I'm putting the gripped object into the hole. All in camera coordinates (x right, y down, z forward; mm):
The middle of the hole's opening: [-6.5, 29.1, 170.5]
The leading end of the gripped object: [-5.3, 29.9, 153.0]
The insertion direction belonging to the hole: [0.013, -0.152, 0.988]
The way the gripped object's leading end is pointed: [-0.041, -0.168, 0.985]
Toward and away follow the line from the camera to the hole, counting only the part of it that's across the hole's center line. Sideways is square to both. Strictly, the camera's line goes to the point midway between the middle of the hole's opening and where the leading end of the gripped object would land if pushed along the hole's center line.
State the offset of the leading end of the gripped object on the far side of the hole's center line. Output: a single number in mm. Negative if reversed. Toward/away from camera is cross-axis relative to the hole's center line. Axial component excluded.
-2.1

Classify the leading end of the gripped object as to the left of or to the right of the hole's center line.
Right

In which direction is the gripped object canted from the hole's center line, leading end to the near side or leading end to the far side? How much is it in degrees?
0°

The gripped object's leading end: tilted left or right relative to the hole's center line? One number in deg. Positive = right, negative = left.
-3
